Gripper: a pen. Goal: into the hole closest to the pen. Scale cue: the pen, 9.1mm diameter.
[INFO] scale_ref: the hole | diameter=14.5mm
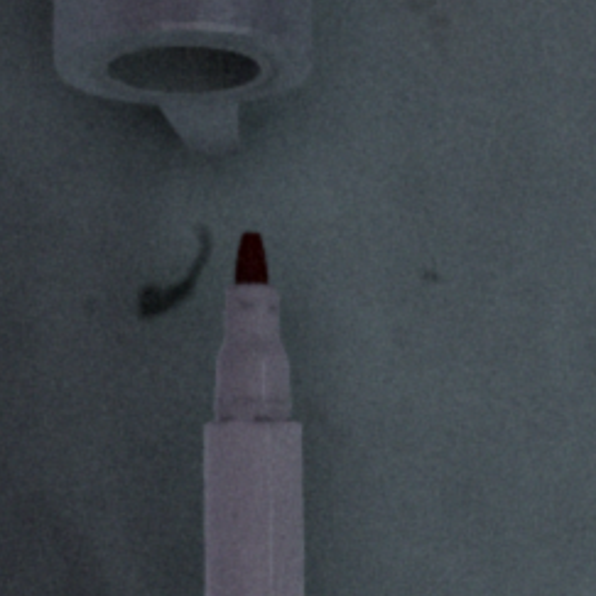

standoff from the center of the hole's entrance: 15.1 mm
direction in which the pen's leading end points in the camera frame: [-0.01, -1.00, 0.10]
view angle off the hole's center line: 73 degrees
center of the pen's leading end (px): [251, 232]
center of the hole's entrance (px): [184, 70]
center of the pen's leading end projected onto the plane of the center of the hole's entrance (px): [248, 77]
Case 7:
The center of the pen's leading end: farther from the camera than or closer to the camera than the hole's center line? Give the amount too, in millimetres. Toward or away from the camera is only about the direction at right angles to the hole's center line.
2.3 mm farther
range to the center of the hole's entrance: 15.1 cm
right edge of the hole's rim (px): [261, 70]
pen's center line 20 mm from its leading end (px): [253, 442]
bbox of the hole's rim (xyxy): [107, 46, 261, 92]
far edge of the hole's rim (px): [186, 92]
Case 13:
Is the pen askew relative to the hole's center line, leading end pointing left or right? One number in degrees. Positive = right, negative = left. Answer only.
0
